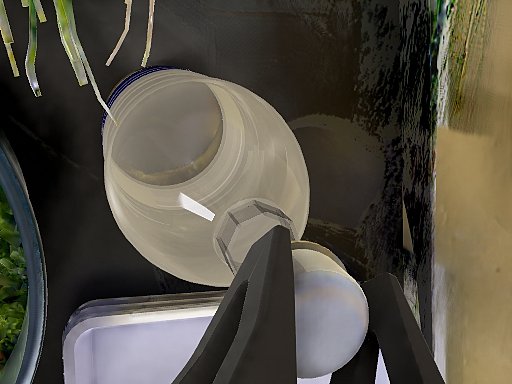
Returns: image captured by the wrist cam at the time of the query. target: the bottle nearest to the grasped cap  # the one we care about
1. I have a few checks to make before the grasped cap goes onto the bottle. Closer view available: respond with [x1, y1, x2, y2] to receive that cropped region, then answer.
[170, 150, 400, 380]
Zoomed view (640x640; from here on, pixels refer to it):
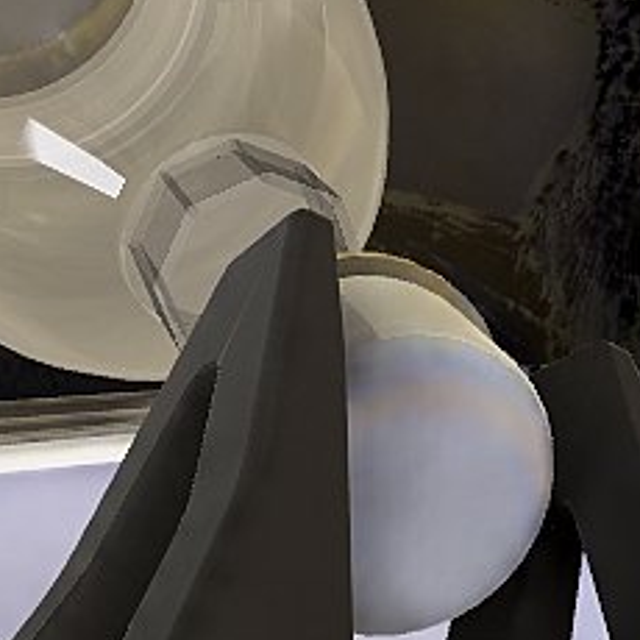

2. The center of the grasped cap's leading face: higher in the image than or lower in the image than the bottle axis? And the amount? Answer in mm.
Lower, 4.1 mm

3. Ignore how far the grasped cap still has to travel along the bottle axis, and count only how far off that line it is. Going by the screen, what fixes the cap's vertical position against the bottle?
Bring it higher

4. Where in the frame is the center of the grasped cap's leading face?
[344, 409]

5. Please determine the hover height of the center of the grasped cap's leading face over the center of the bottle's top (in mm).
26.5 mm

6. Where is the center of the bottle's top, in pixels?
[263, 279]

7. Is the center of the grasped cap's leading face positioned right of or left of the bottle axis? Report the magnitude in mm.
Right, 0.6 mm

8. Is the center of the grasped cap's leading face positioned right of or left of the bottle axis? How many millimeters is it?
Right, 0.6 mm

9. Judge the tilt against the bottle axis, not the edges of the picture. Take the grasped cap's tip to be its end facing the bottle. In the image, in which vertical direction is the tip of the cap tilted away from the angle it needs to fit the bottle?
Down

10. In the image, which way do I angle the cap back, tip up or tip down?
Tip up

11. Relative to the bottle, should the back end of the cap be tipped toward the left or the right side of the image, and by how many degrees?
Toward the right side, 3 degrees

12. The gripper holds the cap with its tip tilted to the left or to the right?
The tip is tilted to the right.

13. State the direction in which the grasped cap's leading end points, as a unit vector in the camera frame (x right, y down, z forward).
[-0.22, -0.21, 0.95]

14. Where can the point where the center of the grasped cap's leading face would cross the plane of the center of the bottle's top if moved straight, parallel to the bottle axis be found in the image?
[268, 311]
